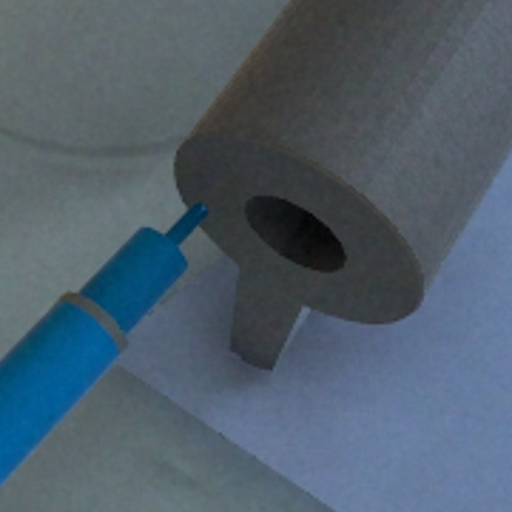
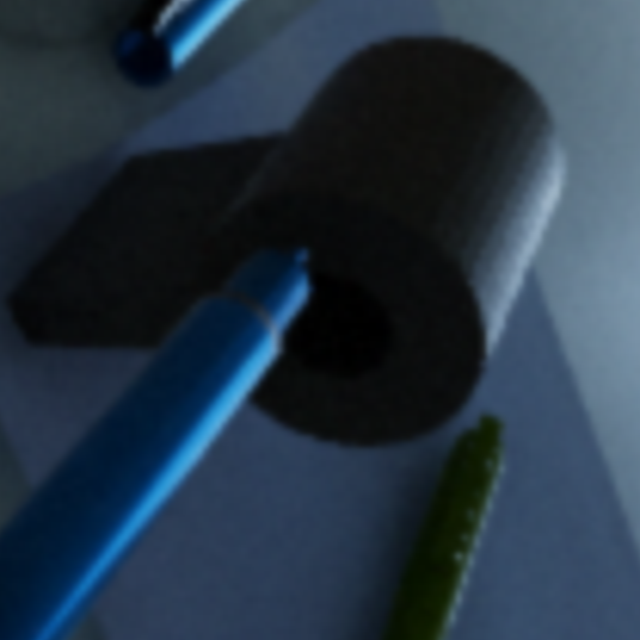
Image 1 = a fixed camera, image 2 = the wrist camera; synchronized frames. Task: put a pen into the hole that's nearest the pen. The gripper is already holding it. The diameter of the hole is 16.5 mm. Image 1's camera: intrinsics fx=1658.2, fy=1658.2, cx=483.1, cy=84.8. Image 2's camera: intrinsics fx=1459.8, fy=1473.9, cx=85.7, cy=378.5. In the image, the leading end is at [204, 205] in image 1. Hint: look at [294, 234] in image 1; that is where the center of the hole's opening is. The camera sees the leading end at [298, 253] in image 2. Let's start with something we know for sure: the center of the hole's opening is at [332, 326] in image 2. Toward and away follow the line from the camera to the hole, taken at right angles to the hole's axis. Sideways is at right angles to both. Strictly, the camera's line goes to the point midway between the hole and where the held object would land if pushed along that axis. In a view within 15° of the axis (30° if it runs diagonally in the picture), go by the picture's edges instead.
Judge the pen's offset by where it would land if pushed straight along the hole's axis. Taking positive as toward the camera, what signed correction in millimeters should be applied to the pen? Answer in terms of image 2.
-10 mm
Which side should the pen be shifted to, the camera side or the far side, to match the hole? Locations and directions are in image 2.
The far side, 10 mm.
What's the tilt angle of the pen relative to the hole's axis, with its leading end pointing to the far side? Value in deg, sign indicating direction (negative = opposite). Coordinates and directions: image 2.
6
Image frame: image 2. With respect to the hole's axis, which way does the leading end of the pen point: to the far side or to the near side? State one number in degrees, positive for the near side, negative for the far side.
-6
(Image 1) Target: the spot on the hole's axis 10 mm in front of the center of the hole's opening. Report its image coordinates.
[258, 289]
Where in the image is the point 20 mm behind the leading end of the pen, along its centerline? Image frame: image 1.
[111, 304]
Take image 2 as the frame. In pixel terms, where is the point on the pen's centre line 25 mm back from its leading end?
[227, 341]
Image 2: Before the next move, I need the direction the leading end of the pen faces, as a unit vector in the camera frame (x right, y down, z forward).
[0.44, -0.47, 0.76]
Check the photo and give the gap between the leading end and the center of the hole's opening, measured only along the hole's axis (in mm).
3
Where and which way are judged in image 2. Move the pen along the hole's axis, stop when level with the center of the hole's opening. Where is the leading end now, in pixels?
[306, 241]
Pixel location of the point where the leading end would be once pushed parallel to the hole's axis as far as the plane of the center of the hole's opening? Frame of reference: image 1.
[215, 190]
